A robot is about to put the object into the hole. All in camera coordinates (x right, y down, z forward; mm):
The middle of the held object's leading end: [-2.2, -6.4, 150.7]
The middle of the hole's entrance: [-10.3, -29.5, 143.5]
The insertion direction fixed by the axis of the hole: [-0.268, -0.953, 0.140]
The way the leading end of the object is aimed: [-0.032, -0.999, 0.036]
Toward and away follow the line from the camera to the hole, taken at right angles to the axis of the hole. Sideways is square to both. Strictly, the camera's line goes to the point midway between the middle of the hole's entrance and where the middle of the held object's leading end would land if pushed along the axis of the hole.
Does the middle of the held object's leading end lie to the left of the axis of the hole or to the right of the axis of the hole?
Right
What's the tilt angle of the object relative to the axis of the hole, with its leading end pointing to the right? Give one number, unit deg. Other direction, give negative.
+14
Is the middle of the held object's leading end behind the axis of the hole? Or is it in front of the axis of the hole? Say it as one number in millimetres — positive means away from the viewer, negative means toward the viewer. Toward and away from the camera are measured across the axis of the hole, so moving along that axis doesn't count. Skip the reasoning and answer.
+10.5
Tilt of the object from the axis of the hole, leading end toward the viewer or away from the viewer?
Toward
